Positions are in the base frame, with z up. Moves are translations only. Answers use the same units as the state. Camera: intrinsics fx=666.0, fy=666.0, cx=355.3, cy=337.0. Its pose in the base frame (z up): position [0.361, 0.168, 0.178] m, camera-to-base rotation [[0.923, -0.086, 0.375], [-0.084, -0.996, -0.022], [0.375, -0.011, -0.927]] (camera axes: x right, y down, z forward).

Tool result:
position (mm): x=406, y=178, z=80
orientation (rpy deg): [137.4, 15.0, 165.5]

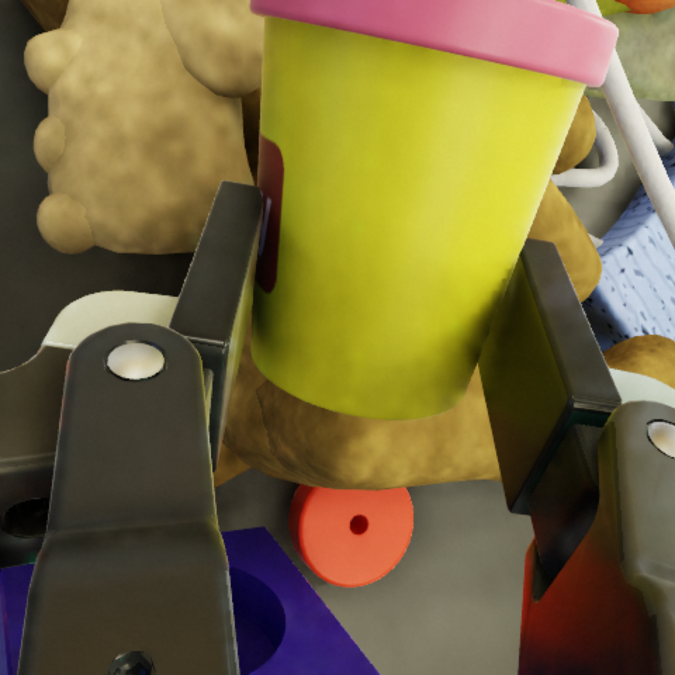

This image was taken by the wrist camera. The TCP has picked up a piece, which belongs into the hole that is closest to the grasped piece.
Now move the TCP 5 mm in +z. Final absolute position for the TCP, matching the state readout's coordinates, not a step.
x=406, y=178, z=85
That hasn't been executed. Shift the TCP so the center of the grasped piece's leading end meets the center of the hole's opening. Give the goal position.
x=376, y=132, z=53
